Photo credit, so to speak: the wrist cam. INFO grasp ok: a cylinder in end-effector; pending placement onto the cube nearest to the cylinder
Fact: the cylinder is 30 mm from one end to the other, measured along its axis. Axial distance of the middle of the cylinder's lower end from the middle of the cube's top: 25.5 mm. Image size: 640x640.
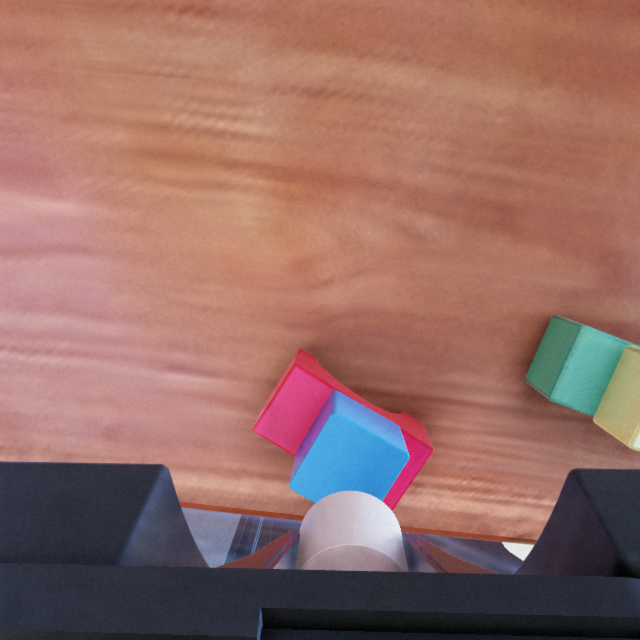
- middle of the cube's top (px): (348, 471)
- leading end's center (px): (350, 538)
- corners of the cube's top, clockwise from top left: (332, 410), (411, 455), (364, 531), (286, 488)
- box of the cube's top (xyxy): [286, 410, 411, 531]
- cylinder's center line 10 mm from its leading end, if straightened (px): (350, 558)
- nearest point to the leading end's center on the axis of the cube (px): (350, 508)
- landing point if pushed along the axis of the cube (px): (348, 498)
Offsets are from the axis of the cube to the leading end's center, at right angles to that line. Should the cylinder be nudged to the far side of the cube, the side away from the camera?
No
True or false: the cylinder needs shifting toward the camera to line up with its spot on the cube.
True
